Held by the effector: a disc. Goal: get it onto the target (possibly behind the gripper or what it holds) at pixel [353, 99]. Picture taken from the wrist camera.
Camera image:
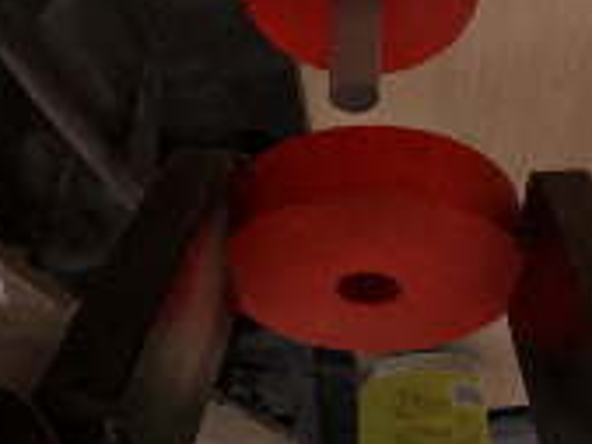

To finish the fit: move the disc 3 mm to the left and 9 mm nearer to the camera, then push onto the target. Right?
No. Tilt the disc's tail end 5 degrees further from the camera, pivoting on its leading end. Then make that move, and push it straight on.
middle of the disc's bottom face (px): (374, 222)
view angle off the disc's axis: 54 degrees
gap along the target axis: 13 mm
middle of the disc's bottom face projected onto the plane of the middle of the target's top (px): (375, 140)
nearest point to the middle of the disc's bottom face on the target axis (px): (350, 184)
